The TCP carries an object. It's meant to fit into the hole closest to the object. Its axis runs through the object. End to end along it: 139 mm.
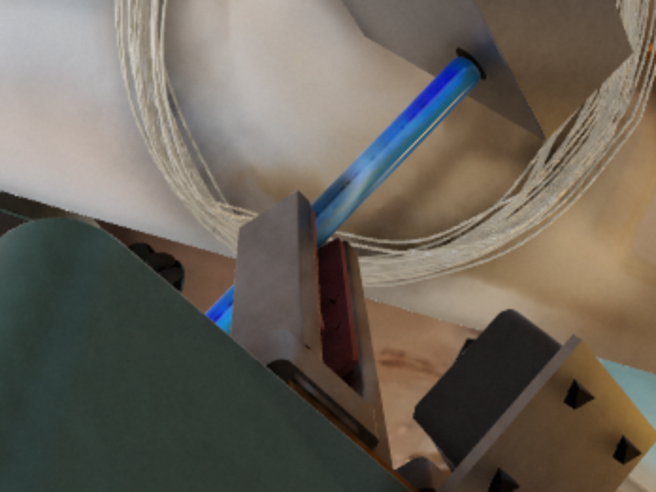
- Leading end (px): (471, 65)
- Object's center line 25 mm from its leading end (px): (405, 133)
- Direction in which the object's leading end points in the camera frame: [0.69, -0.69, 0.22]
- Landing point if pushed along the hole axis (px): (475, 61)
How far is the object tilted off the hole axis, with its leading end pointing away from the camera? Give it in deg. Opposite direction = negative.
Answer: 0
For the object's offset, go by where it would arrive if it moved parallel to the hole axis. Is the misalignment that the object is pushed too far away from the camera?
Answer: No
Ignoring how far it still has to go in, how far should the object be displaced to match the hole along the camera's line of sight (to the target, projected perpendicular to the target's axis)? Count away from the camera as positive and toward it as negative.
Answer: +4.1 mm
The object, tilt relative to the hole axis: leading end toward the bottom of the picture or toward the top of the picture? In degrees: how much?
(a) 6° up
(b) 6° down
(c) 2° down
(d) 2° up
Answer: d
